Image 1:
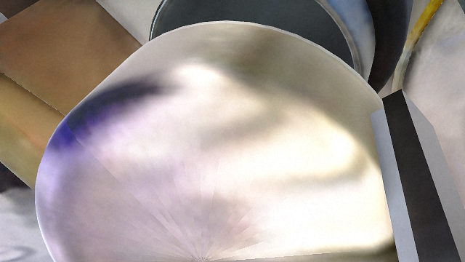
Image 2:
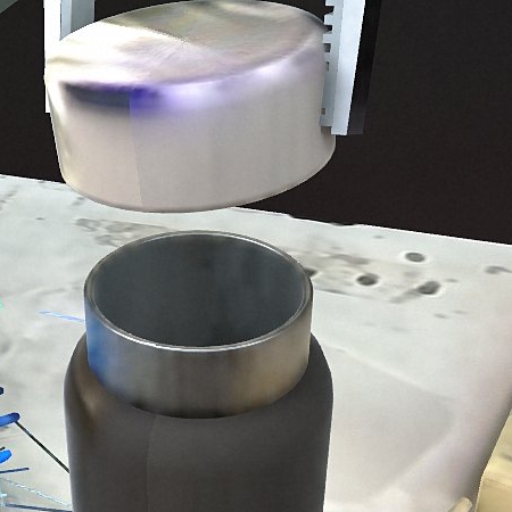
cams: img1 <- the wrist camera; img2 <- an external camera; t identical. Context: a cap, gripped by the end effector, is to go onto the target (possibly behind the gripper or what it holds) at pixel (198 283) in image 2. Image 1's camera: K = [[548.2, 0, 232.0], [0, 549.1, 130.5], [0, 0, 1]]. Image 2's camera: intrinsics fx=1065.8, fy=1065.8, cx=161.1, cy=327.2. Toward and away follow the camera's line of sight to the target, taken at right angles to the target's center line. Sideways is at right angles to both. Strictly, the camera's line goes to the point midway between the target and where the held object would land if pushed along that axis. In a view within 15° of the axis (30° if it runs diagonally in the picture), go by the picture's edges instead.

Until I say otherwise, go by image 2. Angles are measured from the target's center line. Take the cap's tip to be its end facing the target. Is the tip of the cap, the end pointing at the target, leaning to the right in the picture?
Yes

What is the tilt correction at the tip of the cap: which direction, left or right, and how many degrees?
Left, 5°

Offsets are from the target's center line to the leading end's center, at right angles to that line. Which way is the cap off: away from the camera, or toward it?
away
